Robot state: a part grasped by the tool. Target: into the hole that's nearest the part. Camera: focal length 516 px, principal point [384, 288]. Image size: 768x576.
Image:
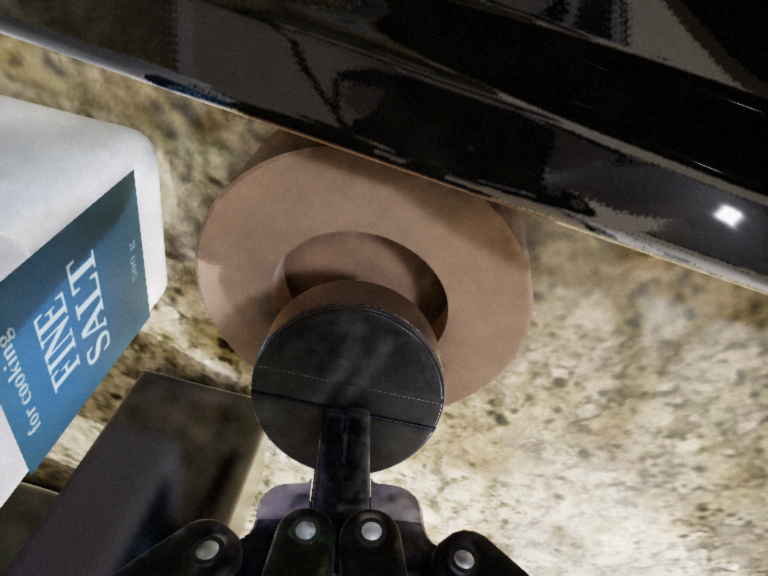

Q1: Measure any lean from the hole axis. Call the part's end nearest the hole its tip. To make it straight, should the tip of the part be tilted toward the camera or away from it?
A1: The tip should be tilted 18° toward the camera.

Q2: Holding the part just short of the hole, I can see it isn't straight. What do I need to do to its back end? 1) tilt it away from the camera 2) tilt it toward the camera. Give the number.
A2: 1

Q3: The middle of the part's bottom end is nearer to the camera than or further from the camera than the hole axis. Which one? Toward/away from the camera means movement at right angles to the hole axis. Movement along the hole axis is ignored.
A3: Further

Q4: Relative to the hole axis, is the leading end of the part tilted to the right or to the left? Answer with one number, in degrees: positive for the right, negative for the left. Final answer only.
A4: -4

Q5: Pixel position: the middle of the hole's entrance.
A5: [358, 307]

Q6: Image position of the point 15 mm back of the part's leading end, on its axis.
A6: [349, 385]

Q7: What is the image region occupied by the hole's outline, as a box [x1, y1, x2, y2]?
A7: [272, 231, 447, 369]

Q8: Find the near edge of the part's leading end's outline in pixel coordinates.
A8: [372, 281]

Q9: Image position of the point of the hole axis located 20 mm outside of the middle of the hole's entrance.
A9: [345, 352]

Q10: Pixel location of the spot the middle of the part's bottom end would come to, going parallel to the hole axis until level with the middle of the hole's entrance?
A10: [357, 341]
